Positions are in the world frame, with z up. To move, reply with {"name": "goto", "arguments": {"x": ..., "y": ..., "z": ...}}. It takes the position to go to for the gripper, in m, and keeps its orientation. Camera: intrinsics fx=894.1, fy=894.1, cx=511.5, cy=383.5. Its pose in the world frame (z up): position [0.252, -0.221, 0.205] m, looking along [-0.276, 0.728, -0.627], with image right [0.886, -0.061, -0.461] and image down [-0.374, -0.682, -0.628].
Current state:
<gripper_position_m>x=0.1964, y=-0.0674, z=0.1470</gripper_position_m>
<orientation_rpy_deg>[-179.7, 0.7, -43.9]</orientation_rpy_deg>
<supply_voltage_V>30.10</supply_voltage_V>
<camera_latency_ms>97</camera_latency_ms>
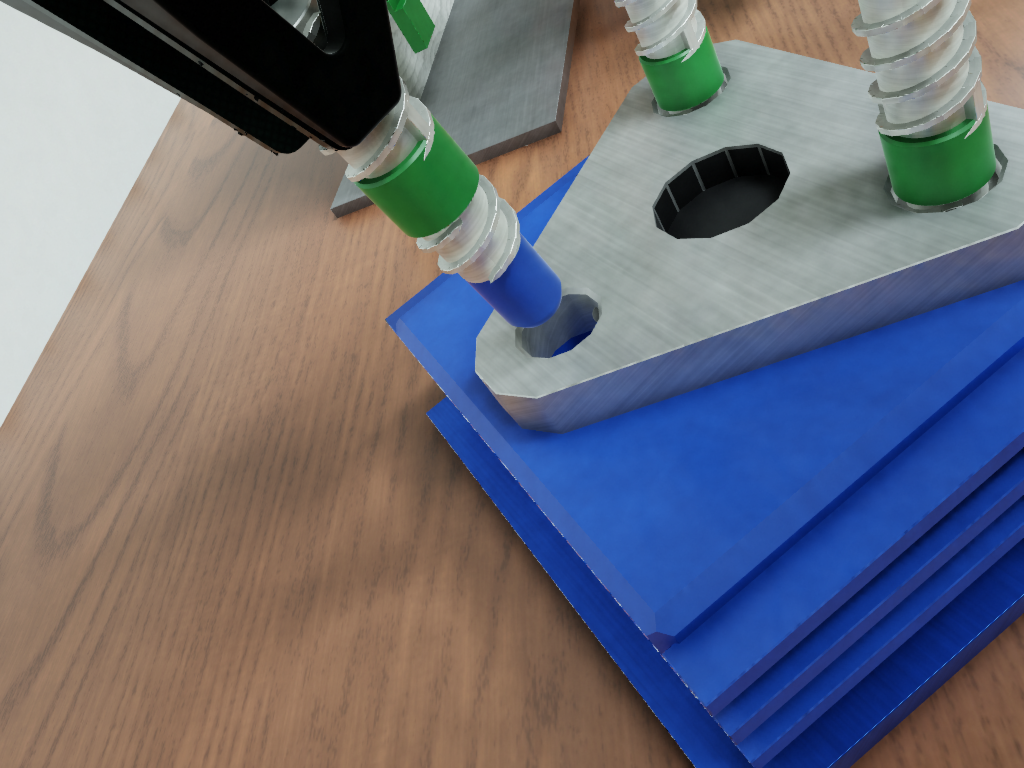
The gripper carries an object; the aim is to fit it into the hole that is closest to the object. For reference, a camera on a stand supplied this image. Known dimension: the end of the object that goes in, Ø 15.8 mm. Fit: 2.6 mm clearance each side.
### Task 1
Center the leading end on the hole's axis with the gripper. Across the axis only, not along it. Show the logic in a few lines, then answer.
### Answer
Now at x=0.1964, y=-0.0674, z=0.1470
Move by x=0.0006, y=0.0042, z=0.0000
x: 0.1964 + 0.0006 = 0.1970
y: -0.0674 + 0.0042 = -0.0632
z: 0.1470 + 0.0000 = 0.1470
Answer: {"name": "goto", "arguments": {"x": 0.1970, "y": -0.0632, "z": 0.1470}}
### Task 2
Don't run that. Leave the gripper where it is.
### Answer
{"name": "goto", "arguments": {"x": 0.1964, "y": -0.0674, "z": 0.1470}}
